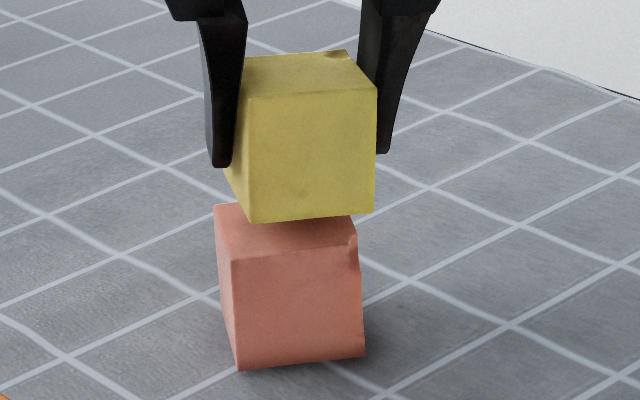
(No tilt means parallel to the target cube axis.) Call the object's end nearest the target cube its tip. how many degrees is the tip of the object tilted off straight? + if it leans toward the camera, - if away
+2.3°

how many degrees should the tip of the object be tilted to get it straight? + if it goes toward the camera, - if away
-2.3°

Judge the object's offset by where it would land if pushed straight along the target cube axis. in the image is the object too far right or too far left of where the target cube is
too far right

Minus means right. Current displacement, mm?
-3.6 mm

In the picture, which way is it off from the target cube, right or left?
right

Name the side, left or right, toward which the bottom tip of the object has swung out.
left

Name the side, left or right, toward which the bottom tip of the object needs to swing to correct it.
right

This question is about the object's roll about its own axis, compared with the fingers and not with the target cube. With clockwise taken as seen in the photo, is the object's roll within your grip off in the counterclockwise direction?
Yes

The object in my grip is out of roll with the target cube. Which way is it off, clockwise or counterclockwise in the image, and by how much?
Counterclockwise, by 3.6°.

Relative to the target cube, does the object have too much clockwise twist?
No.
